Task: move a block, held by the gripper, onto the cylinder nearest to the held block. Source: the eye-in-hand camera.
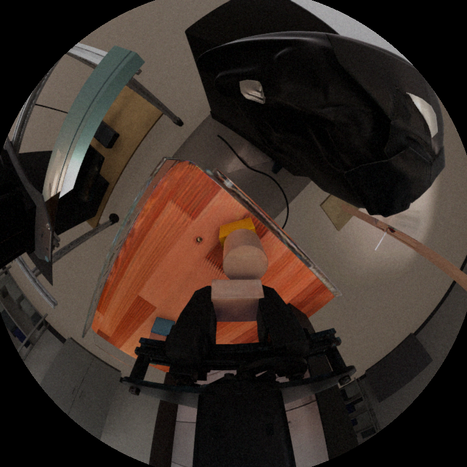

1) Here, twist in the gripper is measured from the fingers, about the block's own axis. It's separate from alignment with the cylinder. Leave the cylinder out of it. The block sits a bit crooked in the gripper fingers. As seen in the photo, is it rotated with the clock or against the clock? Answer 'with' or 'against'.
with
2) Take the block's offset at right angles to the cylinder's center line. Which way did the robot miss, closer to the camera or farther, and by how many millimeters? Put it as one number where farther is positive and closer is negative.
+17.6 mm
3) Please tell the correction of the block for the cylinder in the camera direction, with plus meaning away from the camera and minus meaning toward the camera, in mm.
-17.6 mm
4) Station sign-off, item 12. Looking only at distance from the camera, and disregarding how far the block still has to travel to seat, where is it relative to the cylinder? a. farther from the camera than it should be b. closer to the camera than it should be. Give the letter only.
a
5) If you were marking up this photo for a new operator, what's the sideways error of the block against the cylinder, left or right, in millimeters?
Left, 8.6 mm
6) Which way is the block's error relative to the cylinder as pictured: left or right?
Left
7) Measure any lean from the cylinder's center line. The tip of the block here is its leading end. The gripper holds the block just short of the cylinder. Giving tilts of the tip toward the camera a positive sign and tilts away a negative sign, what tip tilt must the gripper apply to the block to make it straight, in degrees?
-12°
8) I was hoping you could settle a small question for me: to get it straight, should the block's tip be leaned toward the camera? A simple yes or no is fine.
No
